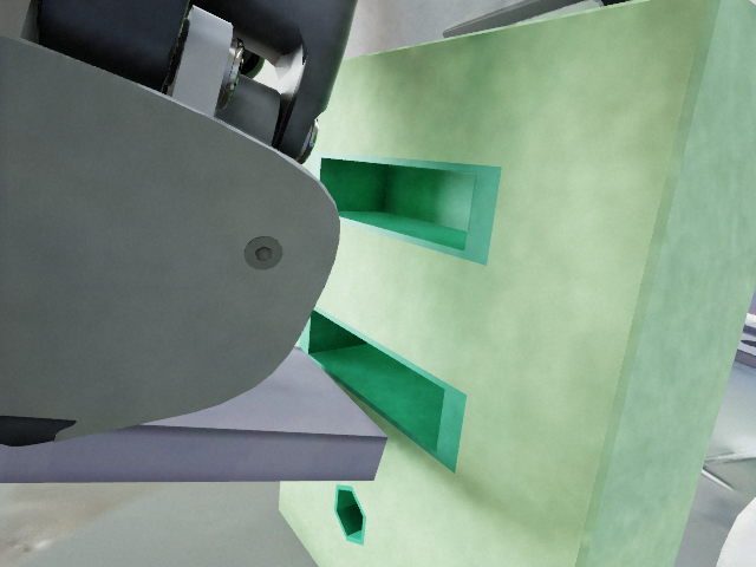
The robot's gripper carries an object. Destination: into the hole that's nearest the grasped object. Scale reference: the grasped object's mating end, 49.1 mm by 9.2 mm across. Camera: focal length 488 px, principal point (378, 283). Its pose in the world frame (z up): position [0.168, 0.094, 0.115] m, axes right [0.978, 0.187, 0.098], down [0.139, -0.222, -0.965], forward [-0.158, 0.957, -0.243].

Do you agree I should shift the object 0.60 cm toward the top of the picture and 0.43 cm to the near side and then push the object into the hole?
No. Tilt the object's rear end 16° toward the bottom of the picture, pivoting on its leading end. Then make that move, and slide it straight in.

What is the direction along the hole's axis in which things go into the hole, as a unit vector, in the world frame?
[0.69, 0.73, 0.00]

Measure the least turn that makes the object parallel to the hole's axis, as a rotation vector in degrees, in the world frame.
[10, -9, 7]

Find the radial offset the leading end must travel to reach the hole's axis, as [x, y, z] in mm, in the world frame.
[0.5, -0.5, 7.3]

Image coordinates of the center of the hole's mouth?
(363, 368)

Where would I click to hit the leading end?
(330, 402)

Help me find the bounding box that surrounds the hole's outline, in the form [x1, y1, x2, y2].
[308, 308, 445, 452]

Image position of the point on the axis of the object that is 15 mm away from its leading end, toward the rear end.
(269, 397)

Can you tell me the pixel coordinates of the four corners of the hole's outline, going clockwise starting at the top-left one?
(311, 308), (445, 389), (436, 452), (308, 353)

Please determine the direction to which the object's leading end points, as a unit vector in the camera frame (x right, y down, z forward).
[0.83, 0.20, 0.53]

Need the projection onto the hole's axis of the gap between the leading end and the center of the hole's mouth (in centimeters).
0.79 cm

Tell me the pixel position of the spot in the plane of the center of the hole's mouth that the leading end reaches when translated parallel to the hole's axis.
(358, 395)

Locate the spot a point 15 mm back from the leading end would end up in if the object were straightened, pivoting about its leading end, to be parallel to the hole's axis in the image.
(269, 416)

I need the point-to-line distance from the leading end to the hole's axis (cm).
0.74 cm

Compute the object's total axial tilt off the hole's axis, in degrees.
16°
